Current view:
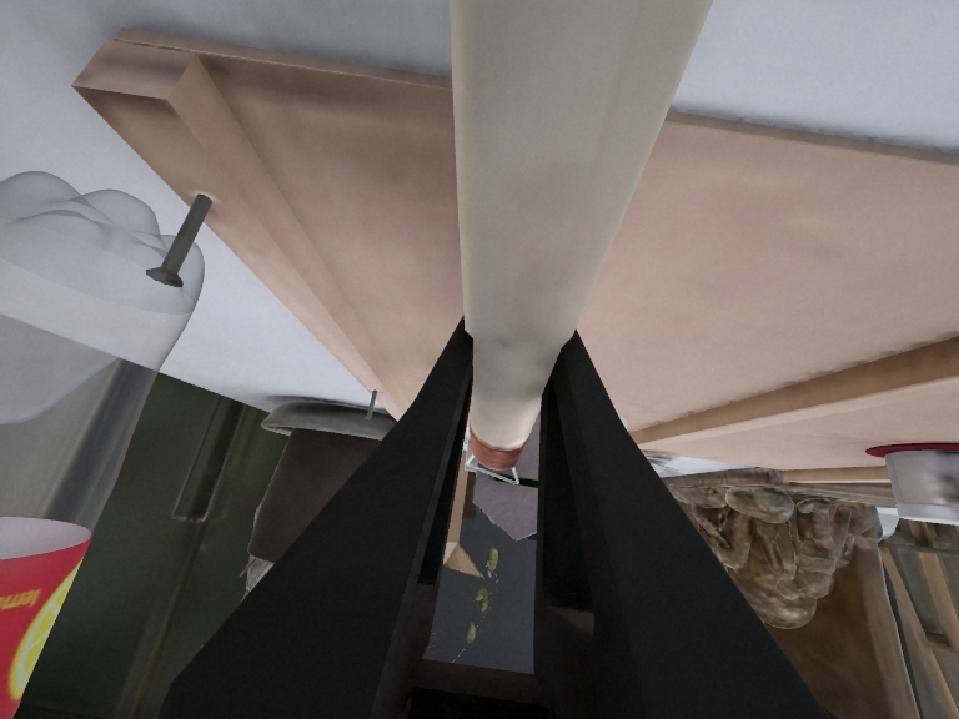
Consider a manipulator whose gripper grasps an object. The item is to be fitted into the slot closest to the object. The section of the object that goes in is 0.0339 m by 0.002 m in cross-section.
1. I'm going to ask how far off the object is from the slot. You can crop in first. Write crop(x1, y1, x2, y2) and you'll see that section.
crop(380, 380, 570, 570)
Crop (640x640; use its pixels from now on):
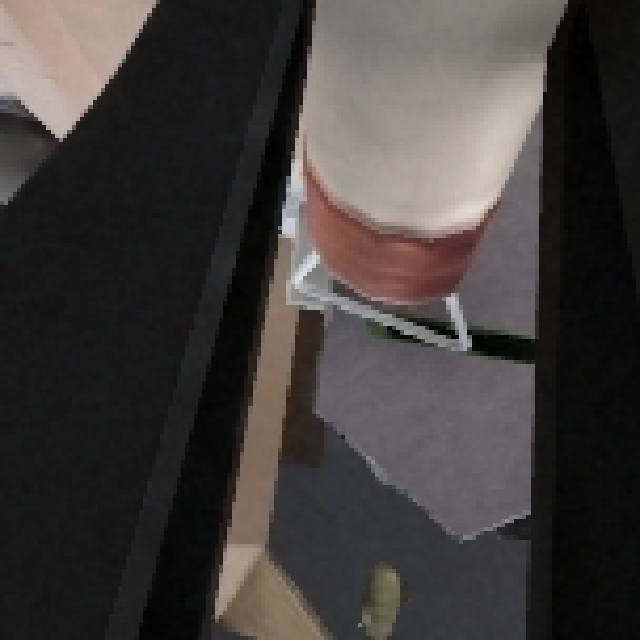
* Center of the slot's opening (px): (485, 342)
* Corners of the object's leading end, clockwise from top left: (304, 283), (456, 342), (453, 352), (301, 293)
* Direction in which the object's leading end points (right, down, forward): [-0.01, 0.49, 0.87]
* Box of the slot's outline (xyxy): [386, 313, 583, 371]
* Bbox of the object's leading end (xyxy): [301, 283, 456, 352]
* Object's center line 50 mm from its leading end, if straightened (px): (403, 307)
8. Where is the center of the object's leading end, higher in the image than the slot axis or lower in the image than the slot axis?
Higher
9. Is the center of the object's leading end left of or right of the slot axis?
Left
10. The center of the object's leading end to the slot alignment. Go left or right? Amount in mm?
Right, 20 mm
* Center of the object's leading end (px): (378, 317)
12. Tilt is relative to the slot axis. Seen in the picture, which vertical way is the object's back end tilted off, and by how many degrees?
Up, 10°
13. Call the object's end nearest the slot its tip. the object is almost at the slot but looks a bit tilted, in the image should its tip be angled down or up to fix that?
its tip should be angled up.
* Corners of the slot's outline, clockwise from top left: (389, 313), (583, 348), (581, 371), (386, 336)
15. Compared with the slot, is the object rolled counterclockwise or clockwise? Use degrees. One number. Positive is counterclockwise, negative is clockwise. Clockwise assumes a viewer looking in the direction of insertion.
-11
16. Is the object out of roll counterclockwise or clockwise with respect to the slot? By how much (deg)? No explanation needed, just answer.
Clockwise, 11°
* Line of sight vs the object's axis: 12°
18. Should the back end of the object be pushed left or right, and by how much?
Right, 2°
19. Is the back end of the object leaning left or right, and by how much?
Left, 2°
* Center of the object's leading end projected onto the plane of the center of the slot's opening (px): (377, 318)
